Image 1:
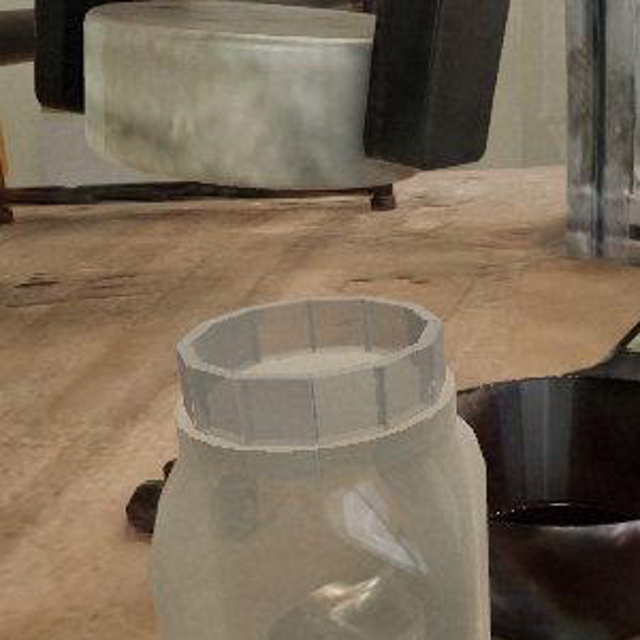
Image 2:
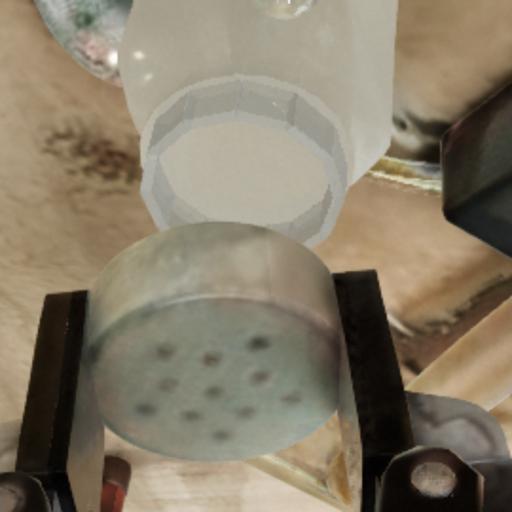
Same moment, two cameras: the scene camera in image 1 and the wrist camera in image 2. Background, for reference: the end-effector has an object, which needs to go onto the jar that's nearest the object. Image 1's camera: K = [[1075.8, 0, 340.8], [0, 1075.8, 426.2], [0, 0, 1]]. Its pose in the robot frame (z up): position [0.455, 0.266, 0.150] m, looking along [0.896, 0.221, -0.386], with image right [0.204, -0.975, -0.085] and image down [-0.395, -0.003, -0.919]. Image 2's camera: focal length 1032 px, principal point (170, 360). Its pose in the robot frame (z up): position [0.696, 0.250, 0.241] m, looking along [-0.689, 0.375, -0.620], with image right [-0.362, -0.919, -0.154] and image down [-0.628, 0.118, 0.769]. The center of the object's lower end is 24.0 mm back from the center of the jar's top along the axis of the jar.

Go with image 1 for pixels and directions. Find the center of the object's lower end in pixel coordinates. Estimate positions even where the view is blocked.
(258, 154)

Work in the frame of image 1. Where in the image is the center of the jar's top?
(308, 332)

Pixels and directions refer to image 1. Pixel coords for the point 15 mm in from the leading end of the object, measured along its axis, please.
(264, 23)

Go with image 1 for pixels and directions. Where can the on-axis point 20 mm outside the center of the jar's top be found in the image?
(293, 180)

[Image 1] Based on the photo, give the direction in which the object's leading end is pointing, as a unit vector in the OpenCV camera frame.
[-0.08, 0.91, 0.42]

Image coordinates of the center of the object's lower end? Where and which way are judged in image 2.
(212, 314)

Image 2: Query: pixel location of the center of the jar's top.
(240, 195)

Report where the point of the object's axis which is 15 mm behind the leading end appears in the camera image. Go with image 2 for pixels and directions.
(215, 384)

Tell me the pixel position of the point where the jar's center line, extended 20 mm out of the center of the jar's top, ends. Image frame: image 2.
(226, 278)

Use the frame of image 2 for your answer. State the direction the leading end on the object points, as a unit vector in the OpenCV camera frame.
[0.00, -0.74, 0.68]

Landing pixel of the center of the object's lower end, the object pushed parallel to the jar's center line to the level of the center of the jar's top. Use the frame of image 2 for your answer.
(229, 212)

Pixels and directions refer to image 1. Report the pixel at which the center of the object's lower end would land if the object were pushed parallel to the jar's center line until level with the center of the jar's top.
(279, 341)

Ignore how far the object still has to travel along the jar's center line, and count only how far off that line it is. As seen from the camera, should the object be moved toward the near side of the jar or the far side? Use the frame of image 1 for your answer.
far

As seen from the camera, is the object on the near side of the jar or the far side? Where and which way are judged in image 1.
near

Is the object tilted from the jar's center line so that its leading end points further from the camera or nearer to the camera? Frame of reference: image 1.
Further

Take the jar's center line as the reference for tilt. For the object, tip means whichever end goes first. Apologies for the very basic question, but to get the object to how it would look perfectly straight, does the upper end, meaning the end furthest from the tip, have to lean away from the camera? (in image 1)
Yes

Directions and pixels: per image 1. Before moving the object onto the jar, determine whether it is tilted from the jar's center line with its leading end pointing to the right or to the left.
Left

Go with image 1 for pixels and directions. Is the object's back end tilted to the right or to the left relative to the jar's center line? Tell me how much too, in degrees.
Right, 9 degrees

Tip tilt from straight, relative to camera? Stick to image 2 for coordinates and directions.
4° away from the camera.

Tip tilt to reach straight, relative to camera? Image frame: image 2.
4° toward the camera.

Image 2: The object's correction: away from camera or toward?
Toward the camera.

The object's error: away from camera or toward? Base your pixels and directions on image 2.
Away from the camera.
